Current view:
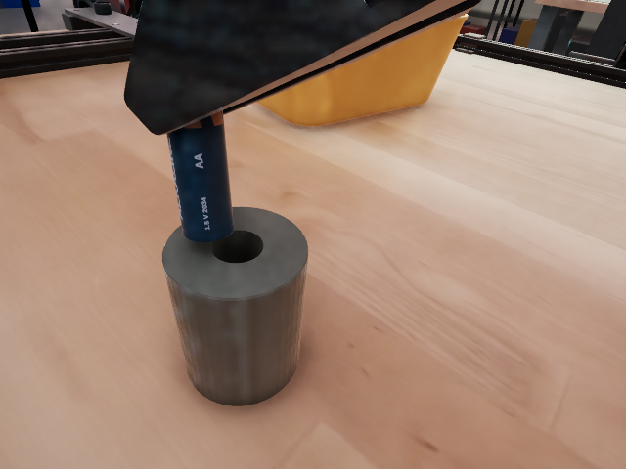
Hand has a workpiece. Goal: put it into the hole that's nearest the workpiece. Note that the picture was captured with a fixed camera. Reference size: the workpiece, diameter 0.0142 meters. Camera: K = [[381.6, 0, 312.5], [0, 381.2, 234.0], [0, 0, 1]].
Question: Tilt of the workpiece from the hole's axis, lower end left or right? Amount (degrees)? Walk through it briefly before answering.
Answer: Lower end at [208, 232]
20 mm back along its center line: [200, 163]
If it were straight, that would be at [201, 169]
The difference has a component of 1.6 px left
At about 4.02 px/mm, that's 1.6 / 4.02 = 0.4 mm
Its tail end leans asin(0.4 / 20) = 1° that way, so its lower end points right
Answer: right, 1°

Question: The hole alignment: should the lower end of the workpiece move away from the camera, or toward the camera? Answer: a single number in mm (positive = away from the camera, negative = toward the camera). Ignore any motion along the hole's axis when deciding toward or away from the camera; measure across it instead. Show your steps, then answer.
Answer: Lower end at [208, 232], hole at [237, 245]
Gap along the axis ≈ 3.5 mm
Pushed straight in, it lands at [210, 241]
Its miss has a component of 6.5 px away from the camera
Scale that way ≈ 2.17 px/mm
Offset = 6.5 / 2.17 = 3.0 mm
Answer: -3.0

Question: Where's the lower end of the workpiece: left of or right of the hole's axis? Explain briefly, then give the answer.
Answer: Lower end at [208, 232], hole at [237, 245]
Gap along the axis ≈ 3.5 mm
Pushed straight in, it lands at [210, 241]
Its miss has a component of 27.0 px left
Scale that way ≈ 3.53 px/mm
Offset = 27.0 / 3.53 = 7.6 mm
Answer: left

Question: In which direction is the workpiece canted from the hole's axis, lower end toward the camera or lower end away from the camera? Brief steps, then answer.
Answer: If it were straight, the workpiece would be seen about 53° from end-on
It's seen about 65° from end-on
Its tail end leans 65 - 53 = 12° away from the camera, so its lower end points toward the camera
Answer: toward

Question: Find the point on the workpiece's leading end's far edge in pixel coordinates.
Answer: [208, 222]

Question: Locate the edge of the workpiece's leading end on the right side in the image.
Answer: [234, 229]

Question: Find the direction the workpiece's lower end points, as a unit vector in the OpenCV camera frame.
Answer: [0.00, 0.90, 0.44]
